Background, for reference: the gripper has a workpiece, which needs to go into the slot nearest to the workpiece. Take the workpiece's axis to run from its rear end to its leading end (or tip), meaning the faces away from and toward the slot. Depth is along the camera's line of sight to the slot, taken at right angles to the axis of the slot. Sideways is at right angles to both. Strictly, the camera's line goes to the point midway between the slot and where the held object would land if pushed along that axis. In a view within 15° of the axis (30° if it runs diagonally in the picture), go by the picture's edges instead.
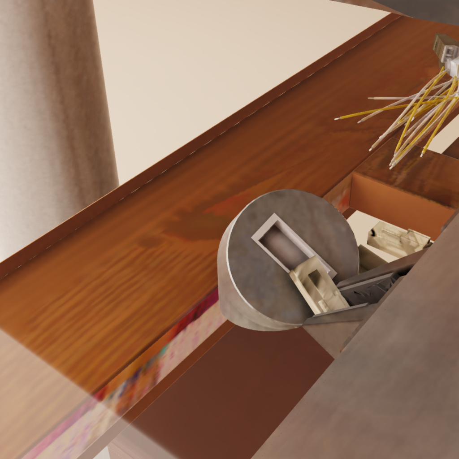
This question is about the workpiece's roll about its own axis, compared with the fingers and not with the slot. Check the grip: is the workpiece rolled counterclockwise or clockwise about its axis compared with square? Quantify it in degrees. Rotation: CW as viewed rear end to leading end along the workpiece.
clockwise, 15°
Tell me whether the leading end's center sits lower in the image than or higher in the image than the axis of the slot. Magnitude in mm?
lower, 18.6 mm
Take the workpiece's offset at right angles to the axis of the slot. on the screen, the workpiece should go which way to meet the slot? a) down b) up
b
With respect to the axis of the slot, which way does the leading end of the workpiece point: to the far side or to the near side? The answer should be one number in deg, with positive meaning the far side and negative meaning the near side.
+2
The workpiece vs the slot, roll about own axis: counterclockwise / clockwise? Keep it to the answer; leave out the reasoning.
clockwise
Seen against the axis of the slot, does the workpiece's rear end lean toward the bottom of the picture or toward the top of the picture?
up
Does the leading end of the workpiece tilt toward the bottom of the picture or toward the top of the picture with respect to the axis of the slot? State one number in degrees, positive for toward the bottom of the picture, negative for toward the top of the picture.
+5
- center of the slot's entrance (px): (294, 255)
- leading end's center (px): (319, 296)
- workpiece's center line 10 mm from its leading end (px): (326, 291)
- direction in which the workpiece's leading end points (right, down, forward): [-0.14, 0.27, 0.95]
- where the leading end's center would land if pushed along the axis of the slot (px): (314, 298)
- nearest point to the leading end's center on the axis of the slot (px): (299, 252)
